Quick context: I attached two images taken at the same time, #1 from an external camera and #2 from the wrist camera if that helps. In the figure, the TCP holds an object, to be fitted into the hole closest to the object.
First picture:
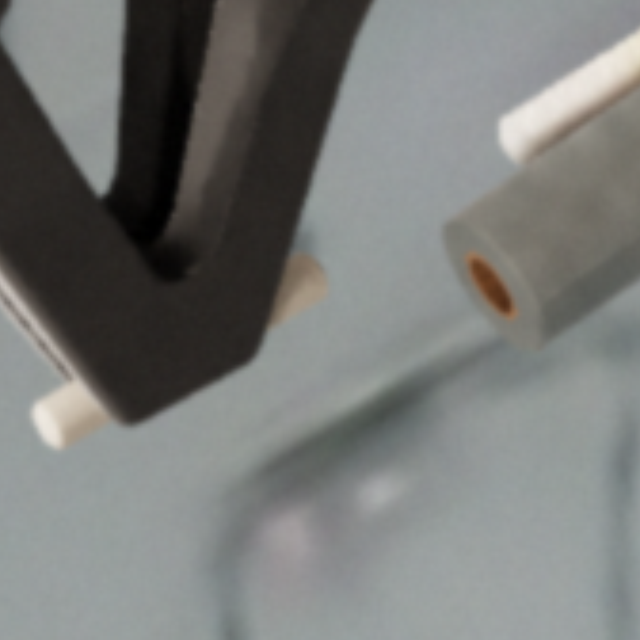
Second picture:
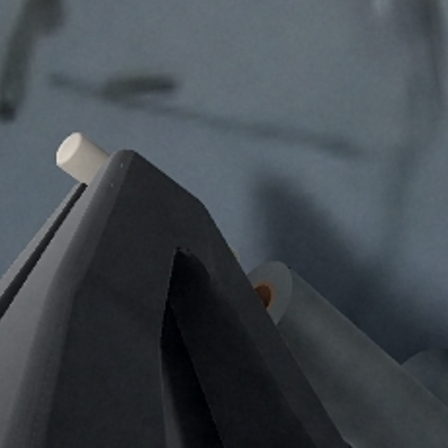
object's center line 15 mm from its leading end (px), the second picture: (146, 206)
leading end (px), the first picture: (316, 273)
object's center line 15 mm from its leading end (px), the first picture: (172, 355)
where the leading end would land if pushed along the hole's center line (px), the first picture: (431, 193)
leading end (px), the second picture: (228, 268)
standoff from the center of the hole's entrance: 12.6 mm

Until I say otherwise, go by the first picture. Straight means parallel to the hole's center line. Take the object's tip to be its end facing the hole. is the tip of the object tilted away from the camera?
yes
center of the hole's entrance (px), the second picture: (256, 302)
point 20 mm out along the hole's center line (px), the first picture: (307, 413)
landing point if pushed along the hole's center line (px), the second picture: (293, 323)
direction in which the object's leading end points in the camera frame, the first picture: [0.80, -0.47, 0.37]
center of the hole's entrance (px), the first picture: (491, 286)
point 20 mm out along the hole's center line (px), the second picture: (159, 219)

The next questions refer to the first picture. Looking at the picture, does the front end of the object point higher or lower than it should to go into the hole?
lower

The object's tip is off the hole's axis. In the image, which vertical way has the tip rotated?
Down
